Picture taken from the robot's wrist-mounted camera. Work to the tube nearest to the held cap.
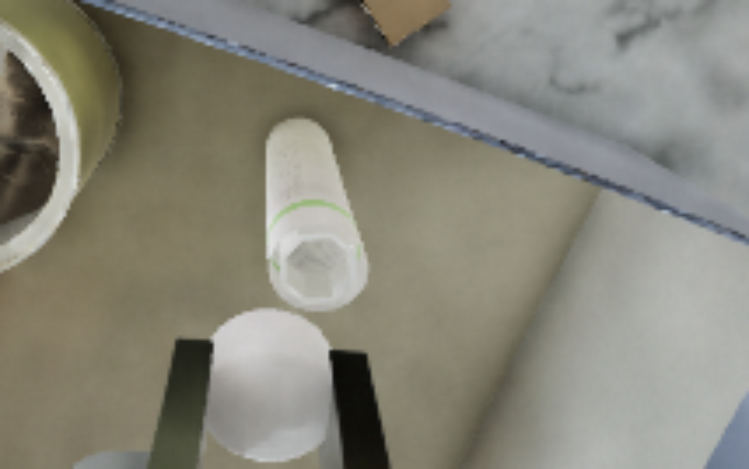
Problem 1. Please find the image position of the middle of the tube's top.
[318, 269]
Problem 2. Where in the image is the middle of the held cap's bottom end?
[268, 363]
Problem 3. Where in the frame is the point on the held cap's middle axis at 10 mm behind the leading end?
[269, 395]
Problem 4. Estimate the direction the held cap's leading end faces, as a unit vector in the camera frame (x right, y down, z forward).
[-0.03, -0.27, 0.96]
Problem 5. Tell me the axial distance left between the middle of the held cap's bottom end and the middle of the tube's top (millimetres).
32.2 mm
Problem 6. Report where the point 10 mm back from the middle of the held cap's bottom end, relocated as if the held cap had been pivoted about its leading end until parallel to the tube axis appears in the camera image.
[268, 396]
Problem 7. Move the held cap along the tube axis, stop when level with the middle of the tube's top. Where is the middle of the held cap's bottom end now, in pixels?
[268, 281]
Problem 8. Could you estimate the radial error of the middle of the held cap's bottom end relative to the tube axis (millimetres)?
12.3 mm
